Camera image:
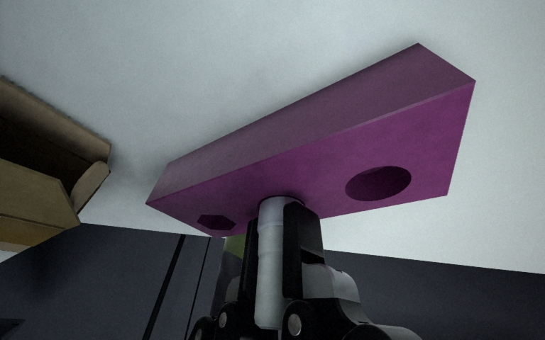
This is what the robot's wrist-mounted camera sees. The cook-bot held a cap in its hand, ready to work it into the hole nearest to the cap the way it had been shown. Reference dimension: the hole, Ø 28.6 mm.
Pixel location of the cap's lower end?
[282, 208]
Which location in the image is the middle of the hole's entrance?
[281, 208]
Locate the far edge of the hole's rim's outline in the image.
[281, 218]
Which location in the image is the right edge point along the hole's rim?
[305, 208]
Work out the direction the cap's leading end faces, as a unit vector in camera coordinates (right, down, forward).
[0.06, -0.76, 0.65]
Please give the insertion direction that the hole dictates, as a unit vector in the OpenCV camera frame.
[0.05, -0.76, 0.65]
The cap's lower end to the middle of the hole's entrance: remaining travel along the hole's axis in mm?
2.5 mm
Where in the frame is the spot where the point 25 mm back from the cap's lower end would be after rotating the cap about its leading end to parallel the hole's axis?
[281, 255]
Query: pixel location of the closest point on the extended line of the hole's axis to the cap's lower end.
[281, 211]
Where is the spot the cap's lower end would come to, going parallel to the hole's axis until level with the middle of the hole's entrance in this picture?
[282, 204]
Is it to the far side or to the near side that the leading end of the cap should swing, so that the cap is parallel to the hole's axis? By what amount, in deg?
0°
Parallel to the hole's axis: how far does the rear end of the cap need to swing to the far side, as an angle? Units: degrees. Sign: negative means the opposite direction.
0
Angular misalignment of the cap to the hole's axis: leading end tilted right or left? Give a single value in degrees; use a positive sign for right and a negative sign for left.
1
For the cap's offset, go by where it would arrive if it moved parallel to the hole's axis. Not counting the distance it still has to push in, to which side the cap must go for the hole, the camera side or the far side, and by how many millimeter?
To the far side, 4.5 mm.
